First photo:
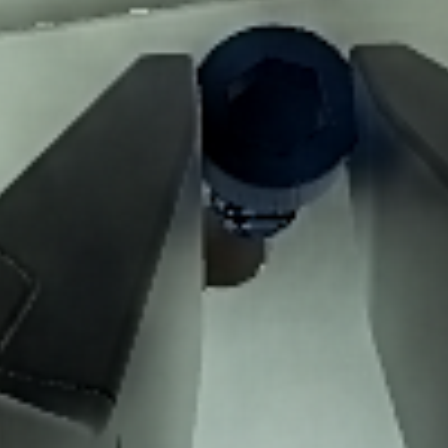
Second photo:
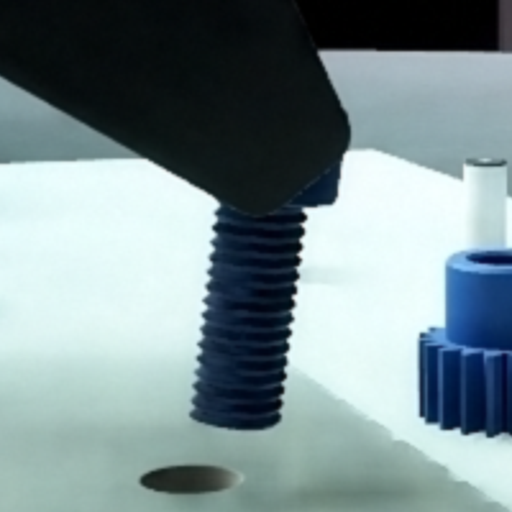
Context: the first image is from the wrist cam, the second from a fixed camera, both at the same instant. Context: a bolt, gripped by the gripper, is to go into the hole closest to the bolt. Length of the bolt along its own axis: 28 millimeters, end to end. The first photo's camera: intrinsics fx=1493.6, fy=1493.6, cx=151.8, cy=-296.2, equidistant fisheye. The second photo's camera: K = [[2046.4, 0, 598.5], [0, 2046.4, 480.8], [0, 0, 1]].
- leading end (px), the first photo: (256, 194)
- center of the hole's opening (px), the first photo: (222, 239)
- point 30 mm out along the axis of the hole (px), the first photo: (225, 214)
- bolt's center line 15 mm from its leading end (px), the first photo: (265, 152)
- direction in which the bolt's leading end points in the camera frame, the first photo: [0.01, 0.53, 0.85]
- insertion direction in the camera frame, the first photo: [0.04, 0.41, 0.91]
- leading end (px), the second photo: (234, 418)
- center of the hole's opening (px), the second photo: (191, 478)
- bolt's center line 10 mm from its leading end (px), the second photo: (248, 308)
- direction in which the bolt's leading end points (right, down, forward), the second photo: [-0.17, 0.95, 0.26]
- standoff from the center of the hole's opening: 0.006 m
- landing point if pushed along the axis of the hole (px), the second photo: (236, 484)
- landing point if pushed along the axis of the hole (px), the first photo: (254, 200)
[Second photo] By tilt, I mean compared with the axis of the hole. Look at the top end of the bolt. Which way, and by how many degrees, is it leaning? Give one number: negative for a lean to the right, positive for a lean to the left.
-8°
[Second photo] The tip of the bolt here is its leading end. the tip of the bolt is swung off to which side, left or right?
left
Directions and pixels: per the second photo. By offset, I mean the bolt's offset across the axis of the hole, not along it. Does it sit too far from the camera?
No.
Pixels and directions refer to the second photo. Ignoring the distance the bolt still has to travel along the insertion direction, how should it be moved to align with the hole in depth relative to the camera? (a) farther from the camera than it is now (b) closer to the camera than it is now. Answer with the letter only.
a
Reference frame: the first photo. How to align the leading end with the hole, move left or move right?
left
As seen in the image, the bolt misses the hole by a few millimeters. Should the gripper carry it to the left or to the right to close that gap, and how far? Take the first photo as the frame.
To the left, 3 mm
